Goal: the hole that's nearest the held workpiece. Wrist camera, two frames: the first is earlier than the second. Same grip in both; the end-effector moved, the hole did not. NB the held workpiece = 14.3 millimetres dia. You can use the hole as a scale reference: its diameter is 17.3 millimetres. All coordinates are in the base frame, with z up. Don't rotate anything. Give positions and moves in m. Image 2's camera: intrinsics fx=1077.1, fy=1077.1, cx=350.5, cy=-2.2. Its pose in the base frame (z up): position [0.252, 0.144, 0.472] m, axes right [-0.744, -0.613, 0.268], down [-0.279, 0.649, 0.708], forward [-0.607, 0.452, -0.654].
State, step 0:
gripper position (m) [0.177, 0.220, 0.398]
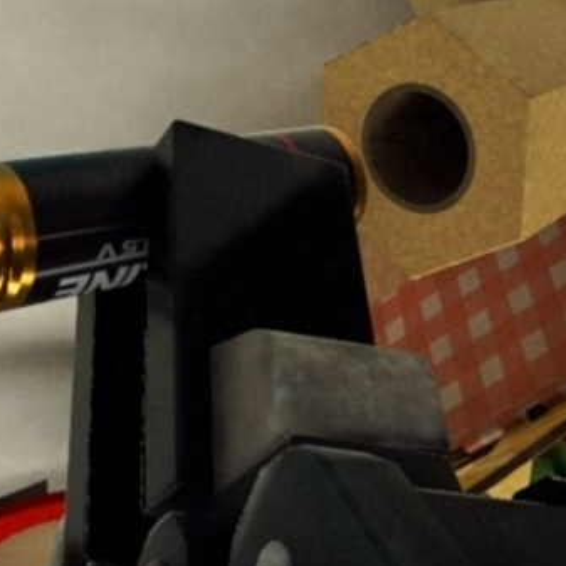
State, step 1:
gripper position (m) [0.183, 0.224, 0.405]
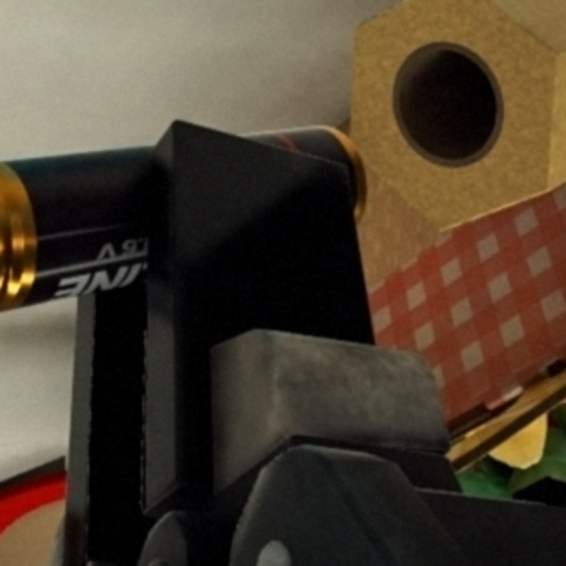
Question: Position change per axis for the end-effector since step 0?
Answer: [0.006, 0.004, 0.007]

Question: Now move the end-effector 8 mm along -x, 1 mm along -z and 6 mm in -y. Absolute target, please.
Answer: [0.175, 0.218, 0.404]
